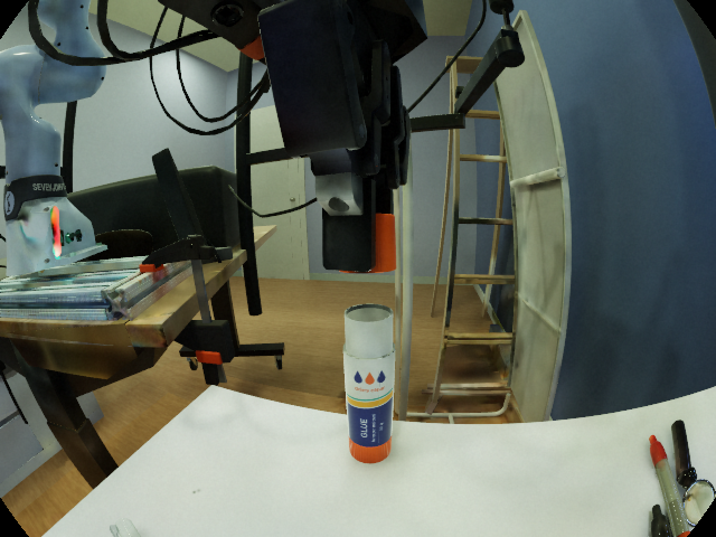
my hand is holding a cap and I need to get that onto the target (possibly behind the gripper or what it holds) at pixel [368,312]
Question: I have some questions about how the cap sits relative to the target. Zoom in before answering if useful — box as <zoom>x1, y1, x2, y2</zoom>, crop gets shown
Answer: <zoom>340, 250, 460, 370</zoom>
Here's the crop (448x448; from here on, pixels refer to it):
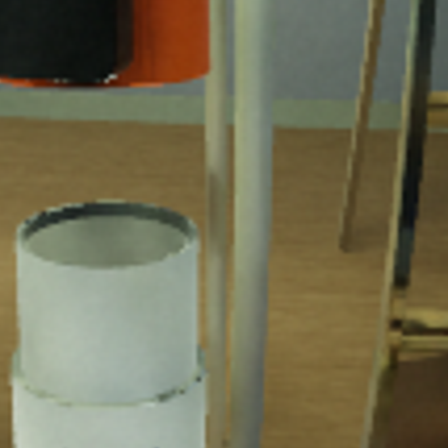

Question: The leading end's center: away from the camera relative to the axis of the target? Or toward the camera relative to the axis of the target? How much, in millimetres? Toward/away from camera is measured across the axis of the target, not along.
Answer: 0 mm

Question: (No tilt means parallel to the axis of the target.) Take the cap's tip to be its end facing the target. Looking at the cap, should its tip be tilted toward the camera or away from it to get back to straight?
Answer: away

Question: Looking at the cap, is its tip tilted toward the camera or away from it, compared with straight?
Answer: toward

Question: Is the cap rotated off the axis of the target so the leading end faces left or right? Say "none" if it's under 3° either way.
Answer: none

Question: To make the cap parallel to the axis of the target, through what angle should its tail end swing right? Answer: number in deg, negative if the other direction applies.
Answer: 0

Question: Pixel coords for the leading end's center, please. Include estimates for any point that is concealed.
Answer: (101, 73)

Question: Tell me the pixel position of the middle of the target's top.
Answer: (106, 232)

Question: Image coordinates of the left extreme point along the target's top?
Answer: (15, 233)

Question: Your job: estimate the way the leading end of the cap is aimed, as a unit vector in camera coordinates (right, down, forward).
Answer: [0.03, 0.99, 0.12]

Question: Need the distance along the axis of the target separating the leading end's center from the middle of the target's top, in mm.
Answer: 22

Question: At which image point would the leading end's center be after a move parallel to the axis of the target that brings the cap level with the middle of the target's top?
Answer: (104, 232)

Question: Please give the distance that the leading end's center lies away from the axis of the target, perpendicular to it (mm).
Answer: 0
